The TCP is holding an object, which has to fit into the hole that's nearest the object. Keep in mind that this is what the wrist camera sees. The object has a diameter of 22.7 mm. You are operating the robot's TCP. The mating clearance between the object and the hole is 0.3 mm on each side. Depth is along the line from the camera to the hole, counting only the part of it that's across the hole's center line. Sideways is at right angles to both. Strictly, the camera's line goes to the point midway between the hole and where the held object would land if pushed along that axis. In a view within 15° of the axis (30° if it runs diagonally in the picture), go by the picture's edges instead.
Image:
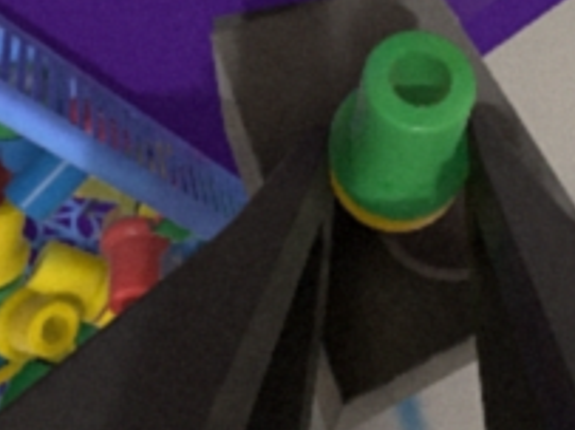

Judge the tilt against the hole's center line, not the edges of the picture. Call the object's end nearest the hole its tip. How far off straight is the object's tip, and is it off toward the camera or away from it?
4°, away from the camera
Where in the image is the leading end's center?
(395, 163)
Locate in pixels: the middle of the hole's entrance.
(444, 198)
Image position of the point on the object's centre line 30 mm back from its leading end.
(418, 82)
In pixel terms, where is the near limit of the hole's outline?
(423, 264)
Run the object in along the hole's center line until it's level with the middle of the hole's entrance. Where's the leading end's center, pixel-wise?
(390, 179)
